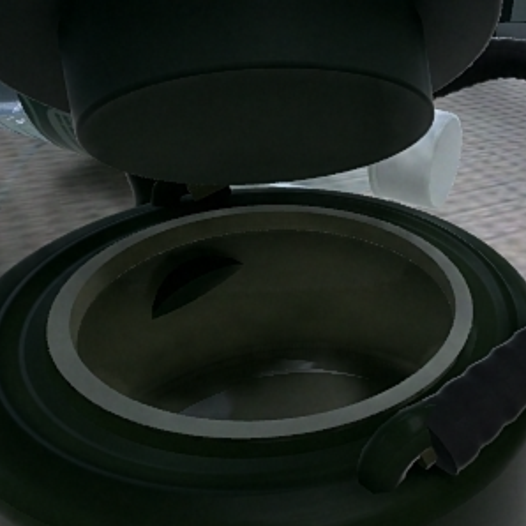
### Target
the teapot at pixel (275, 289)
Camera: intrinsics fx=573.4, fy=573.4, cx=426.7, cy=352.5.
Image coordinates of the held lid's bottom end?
(269, 141)

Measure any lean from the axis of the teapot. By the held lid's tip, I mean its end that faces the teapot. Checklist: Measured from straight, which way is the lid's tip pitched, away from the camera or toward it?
The tip is pitched 37° toward the camera.

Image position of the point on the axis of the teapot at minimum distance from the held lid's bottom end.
(261, 141)

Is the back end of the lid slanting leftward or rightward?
It slants leftward.

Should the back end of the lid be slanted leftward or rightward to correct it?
It should be slanted rightward.

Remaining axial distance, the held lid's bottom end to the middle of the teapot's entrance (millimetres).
21.8 mm

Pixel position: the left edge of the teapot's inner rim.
(71, 301)

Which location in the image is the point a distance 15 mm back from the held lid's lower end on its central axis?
(250, 18)

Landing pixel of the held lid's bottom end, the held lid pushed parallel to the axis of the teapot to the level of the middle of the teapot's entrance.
(282, 289)

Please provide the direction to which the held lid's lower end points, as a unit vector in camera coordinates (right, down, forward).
[0.14, 0.99, 0.07]
